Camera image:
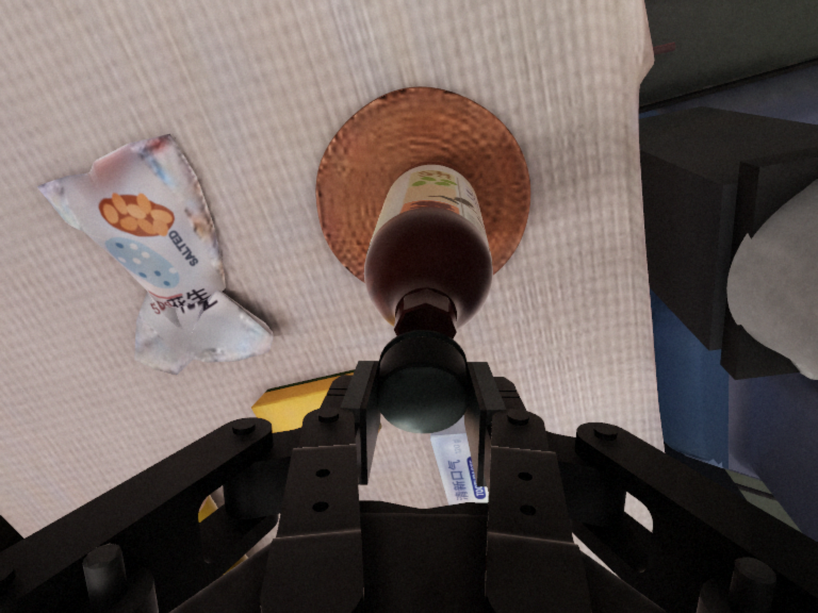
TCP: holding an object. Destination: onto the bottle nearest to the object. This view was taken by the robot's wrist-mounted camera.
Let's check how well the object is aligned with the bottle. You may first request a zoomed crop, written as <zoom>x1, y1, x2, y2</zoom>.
<zoom>340, 280, 530, 470</zoom>
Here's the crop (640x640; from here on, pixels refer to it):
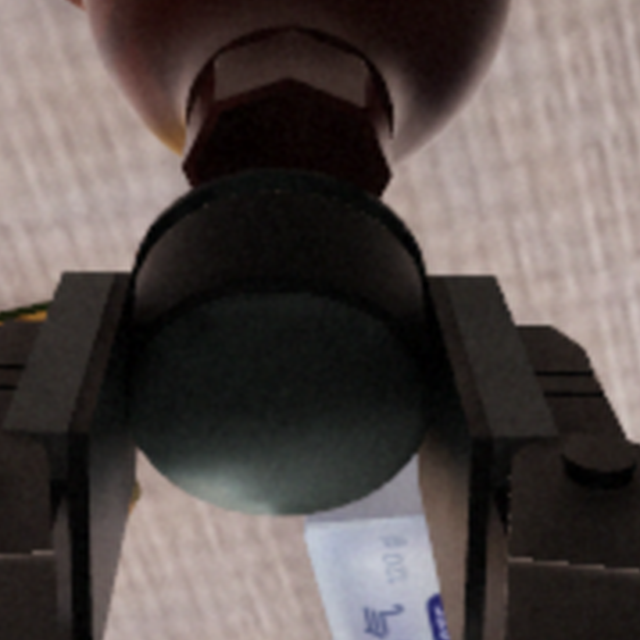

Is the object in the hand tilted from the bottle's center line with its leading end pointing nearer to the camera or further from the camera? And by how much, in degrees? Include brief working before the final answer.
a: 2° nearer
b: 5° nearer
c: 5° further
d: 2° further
If it were straight, the object would be seen about 34° from end-on
It's seen about 39° from end-on
Its rear end leans 39 - 34 = 5° further from the camera, so its leading end points nearer to the camera
=> b

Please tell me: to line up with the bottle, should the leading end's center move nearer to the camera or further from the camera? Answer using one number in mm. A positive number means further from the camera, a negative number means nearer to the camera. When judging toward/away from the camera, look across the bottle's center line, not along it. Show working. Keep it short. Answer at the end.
Leading end at (279, 289), bottle at (286, 171)
Gap along the axis ≈ 23.5 mm
Pushed straight on, it lands at (285, 172)
Its miss has a component of 1.7 px further from the camera
Scale that way ≈ 7.67 px/mm
Offset = 1.7 / 7.67 = 0.2 mm
=> -0.2

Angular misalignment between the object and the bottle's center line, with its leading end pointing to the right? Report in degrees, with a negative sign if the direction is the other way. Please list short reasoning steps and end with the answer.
Leading end at (279, 289)
10 mm back along its center line: (278, 355)
If it were straight, that would be at (276, 348)
The difference has a component of 2.5 px to the right
At about 10.54 px/mm, that's 2.5 / 10.54 = 0.2 mm
Its rear end leans asin(0.2 / 10) = 1° that way, so its leading end points to the left
=> -1
